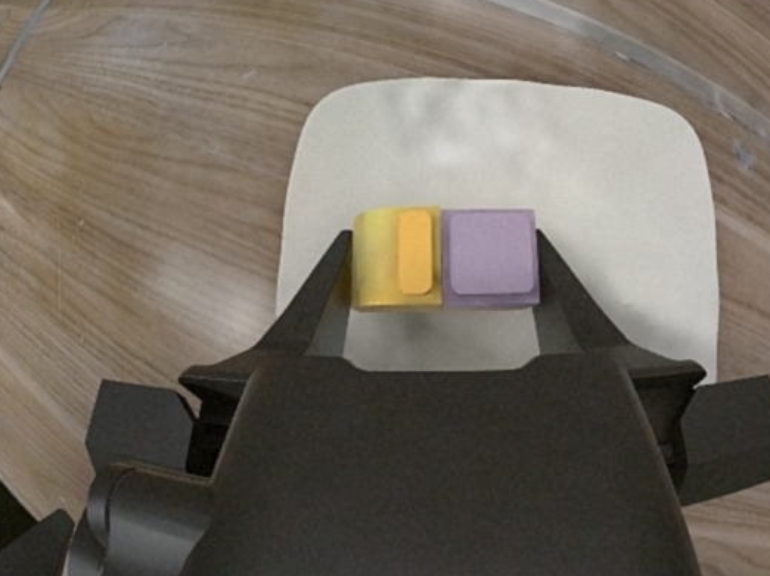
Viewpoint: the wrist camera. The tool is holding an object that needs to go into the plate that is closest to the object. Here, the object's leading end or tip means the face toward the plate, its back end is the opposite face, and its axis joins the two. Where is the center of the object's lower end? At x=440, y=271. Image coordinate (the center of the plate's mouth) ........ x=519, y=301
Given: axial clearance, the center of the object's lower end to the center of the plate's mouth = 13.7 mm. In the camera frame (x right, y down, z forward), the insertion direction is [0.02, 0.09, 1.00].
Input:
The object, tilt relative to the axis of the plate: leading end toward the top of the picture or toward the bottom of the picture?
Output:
Down
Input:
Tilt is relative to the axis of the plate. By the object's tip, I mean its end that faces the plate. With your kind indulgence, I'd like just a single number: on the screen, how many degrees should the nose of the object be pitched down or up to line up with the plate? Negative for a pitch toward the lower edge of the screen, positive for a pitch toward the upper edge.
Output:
+4°
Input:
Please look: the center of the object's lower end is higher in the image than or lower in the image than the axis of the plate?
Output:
Higher
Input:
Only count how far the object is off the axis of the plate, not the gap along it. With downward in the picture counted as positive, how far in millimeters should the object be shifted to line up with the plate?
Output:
+11.9 mm
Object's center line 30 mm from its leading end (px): x=441, y=255
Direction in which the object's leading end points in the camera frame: [0.03, 0.16, 0.99]
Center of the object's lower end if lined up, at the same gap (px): x=526, y=300
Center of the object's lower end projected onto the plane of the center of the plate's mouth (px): x=440, y=274
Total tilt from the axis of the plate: 4°
